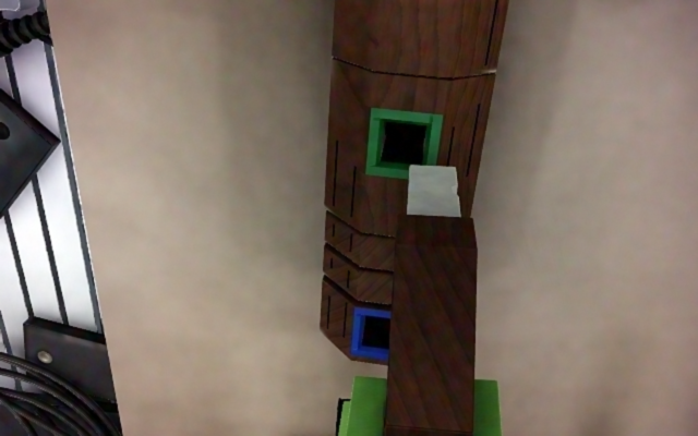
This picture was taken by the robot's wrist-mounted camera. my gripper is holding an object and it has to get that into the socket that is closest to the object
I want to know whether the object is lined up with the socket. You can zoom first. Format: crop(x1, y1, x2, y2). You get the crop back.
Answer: crop(330, 80, 550, 300)
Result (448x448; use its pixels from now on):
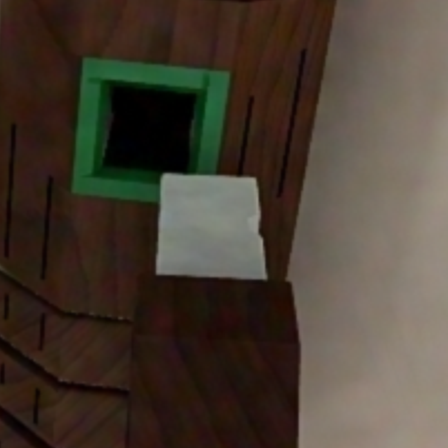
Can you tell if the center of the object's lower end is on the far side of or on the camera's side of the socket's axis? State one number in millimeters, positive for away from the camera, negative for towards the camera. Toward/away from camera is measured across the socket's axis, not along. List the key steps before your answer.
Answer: Leading end at [205, 204], socket at [148, 134]
Gap along the axis ≈ 17.7 mm
Pushed straight in, it lands at [206, 159]
Its miss has a component of 20.6 px away from the camera
Scale that way ≈ 6.49 px/mm
Offset = 20.6 / 6.49 = 3.2 mm
Answer: 3.2
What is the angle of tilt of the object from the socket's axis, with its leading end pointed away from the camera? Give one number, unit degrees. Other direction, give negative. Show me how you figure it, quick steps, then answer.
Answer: If it were straight, the object would be seen about 22° from end-on
It's seen about 27° from end-on
Its back end leans 27 - 22 = 5° away from the camera, so its leading end points towards the camera
Answer: -5
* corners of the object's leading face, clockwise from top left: [169, 168], [247, 172], [240, 239], [165, 236]
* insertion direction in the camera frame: [0.13, -0.44, 0.89]
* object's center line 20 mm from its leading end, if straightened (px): [204, 269]
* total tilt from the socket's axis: 5°
